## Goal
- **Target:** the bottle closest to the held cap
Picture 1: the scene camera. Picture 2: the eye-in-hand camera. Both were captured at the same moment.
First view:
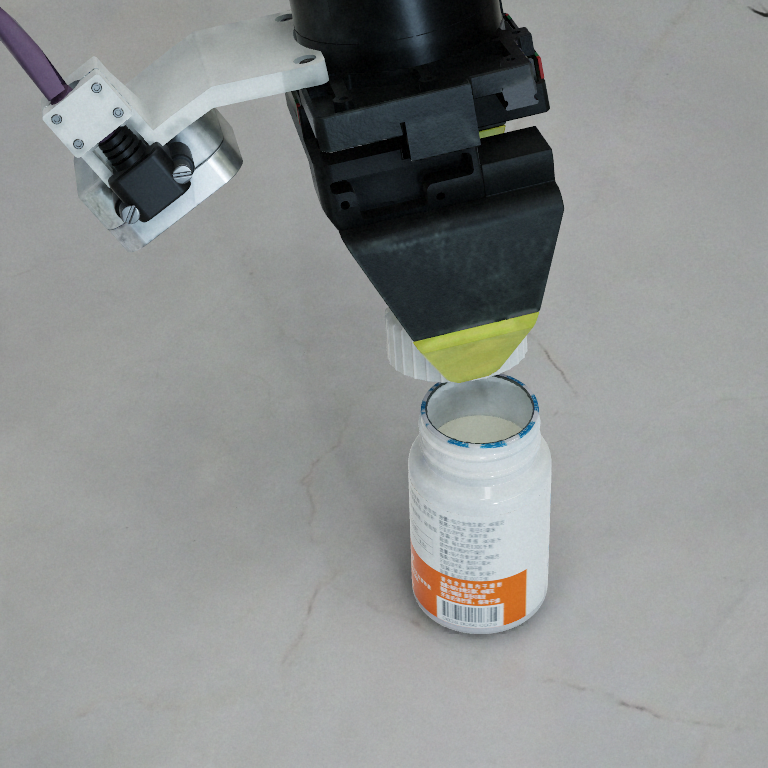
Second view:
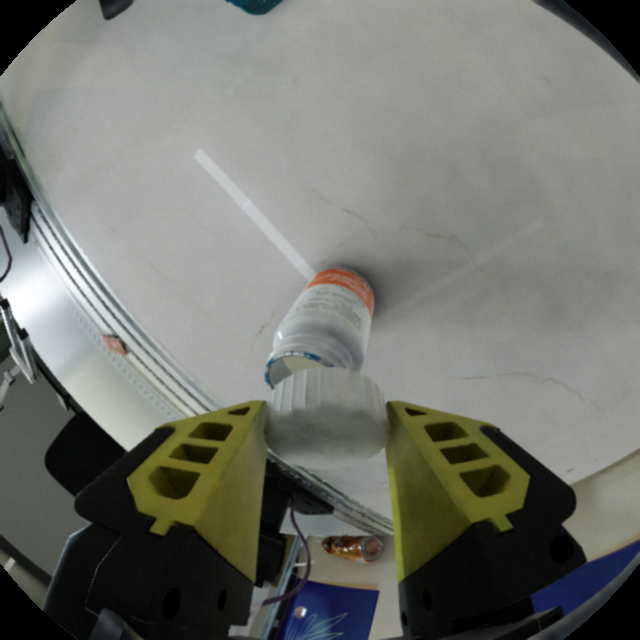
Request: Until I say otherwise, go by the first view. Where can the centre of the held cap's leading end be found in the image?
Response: (457, 352)
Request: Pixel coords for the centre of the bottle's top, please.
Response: (479, 407)
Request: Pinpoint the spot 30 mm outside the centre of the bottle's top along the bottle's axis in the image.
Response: (479, 329)
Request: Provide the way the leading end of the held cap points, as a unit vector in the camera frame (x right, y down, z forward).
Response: [0.08, 0.90, 0.43]
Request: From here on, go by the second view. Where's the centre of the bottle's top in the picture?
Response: (304, 386)
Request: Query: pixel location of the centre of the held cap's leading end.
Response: (326, 408)
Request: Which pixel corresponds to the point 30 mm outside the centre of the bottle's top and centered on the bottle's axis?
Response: (278, 446)
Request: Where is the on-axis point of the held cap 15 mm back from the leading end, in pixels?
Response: (327, 443)
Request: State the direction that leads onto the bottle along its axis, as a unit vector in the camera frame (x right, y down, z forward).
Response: [0.25, -0.53, 0.81]
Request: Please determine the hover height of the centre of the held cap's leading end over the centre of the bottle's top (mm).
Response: 12.2 mm
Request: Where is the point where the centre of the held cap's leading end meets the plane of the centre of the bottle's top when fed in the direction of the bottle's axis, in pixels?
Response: (333, 384)
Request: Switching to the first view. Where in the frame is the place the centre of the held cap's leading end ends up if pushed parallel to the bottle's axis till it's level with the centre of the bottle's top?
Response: (457, 383)
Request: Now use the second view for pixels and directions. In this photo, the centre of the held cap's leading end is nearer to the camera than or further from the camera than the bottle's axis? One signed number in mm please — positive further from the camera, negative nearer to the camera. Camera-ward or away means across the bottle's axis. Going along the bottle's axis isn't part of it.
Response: -6.9
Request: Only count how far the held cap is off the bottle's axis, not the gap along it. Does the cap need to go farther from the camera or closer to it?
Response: Farther from the camera, by 6.9 mm.
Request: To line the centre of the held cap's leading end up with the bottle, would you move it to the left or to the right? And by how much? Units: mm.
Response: Left, 11.0 mm
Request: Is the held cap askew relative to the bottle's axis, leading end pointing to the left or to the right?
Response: Left
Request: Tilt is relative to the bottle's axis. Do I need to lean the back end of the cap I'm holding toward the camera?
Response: No.
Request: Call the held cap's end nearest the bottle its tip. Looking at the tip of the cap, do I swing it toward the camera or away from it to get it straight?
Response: Toward
